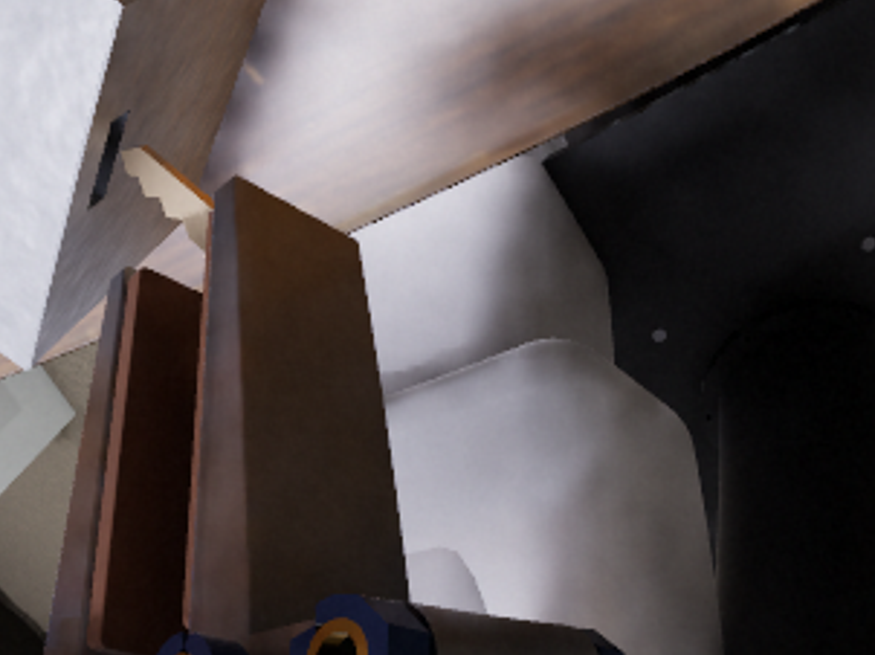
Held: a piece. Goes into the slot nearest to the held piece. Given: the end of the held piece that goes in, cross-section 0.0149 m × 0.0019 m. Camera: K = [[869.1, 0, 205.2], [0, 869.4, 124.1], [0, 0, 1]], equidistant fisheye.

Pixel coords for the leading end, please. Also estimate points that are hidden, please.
(124,148)
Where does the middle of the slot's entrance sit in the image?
(107,161)
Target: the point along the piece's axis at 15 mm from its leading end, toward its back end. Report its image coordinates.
(190,208)
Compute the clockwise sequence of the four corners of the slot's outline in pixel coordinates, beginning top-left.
(111,121), (130,109), (104,197), (86,212)
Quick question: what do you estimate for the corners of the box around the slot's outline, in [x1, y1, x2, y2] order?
[86, 109, 130, 212]
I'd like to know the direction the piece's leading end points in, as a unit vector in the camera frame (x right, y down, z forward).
[-0.71, -0.59, 0.39]
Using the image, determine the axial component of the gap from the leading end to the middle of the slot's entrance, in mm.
1 mm
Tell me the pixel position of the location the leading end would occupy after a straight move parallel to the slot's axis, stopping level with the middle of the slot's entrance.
(117,144)
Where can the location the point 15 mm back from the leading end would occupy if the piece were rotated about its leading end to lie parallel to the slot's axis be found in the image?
(203,195)
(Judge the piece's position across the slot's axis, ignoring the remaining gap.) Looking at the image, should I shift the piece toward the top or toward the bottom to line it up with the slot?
Shift it toward the bottom of the image.
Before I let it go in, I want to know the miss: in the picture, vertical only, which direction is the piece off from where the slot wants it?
Up
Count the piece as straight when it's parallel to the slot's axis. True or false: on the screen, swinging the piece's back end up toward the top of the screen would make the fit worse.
False
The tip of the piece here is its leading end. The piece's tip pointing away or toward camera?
away
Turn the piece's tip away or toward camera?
toward
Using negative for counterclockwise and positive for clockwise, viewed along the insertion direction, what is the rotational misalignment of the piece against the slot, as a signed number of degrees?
+5°
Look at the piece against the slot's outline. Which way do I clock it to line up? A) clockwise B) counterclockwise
B
